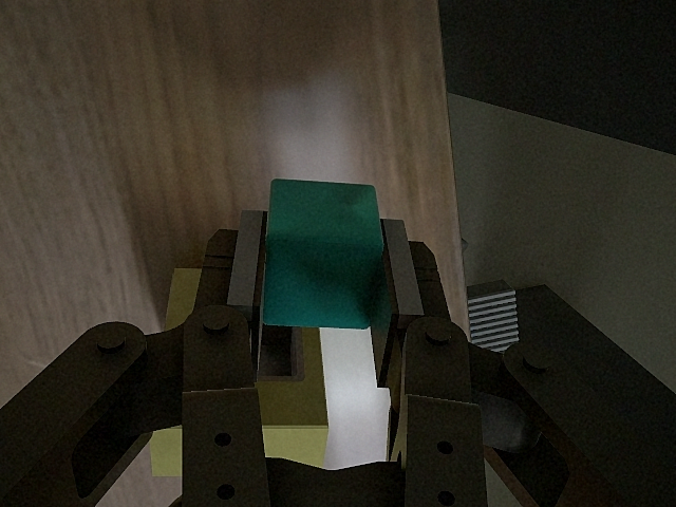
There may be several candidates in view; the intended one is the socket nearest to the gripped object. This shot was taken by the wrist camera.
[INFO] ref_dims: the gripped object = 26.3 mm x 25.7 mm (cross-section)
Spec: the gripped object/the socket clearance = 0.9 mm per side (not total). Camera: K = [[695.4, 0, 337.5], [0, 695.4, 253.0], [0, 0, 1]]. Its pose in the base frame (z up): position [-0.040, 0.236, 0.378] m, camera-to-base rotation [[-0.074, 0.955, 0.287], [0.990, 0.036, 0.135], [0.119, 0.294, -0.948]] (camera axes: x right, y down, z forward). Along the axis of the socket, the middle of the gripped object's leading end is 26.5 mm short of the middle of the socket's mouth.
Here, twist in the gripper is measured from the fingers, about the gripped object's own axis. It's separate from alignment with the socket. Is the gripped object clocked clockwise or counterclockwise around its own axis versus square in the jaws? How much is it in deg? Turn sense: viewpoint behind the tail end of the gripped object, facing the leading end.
0°
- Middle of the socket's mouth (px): (247, 339)
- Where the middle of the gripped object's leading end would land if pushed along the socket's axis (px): (306, 366)
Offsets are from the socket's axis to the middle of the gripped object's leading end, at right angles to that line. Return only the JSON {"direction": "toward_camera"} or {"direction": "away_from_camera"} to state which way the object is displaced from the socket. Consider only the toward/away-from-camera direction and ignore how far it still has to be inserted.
{"direction": "toward_camera"}
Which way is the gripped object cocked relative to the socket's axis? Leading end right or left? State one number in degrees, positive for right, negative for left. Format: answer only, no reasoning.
+1
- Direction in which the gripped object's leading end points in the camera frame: [-0.10, 0.79, 0.60]
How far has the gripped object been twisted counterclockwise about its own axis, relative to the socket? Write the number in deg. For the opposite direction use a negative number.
-3
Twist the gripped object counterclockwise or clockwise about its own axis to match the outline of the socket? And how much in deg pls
Counterclockwise, 3°
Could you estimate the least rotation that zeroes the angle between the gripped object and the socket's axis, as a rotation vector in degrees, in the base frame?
[0, 1, -1]
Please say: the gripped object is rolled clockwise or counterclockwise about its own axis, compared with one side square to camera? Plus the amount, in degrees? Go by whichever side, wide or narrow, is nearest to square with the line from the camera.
Counterclockwise, 4°
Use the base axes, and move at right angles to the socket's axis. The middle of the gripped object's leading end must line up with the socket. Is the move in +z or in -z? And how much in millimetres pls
-z, 9 mm
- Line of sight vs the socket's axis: 45°
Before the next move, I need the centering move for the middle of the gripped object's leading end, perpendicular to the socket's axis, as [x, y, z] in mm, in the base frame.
[-3.5, -16.8, -9.1]
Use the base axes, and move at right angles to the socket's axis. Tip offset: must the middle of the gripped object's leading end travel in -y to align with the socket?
Yes
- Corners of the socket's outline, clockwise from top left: (200, 306), (293, 308), (297, 376), (193, 375)
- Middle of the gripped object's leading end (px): (315, 295)
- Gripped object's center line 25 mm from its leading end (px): (324, 214)
